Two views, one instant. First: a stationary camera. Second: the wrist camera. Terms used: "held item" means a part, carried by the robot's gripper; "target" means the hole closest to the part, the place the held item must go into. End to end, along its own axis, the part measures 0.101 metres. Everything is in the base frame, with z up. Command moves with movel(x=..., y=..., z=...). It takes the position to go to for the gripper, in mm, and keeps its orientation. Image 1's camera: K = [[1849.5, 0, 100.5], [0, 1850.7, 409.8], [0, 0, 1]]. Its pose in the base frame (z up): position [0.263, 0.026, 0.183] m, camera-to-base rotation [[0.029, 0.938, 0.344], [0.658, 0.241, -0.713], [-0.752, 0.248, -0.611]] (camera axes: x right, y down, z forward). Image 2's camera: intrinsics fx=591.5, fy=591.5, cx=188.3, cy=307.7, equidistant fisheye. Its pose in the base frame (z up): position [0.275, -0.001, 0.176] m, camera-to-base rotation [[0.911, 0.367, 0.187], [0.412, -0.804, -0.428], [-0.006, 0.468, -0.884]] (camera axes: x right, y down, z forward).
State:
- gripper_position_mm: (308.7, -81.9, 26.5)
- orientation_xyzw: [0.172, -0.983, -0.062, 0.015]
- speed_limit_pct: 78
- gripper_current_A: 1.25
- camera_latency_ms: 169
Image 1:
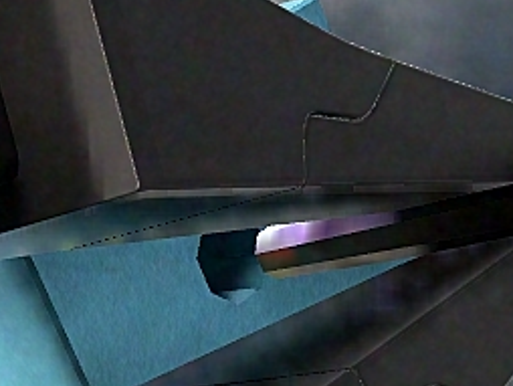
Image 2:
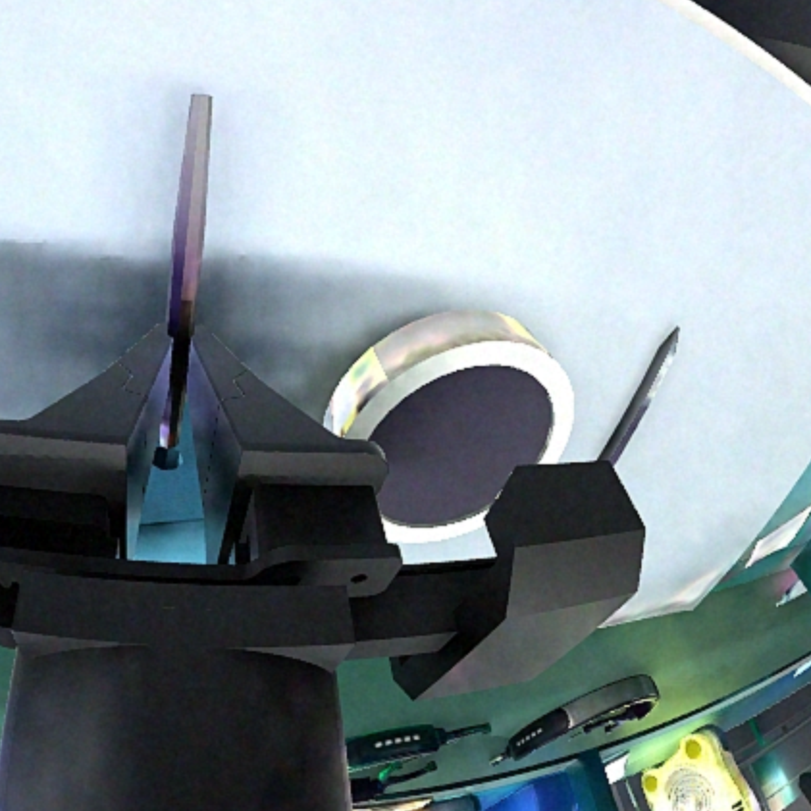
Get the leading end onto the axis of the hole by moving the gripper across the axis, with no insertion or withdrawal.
movel(x=308.5, y=-82.0, z=26.3)

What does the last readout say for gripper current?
1.25 A
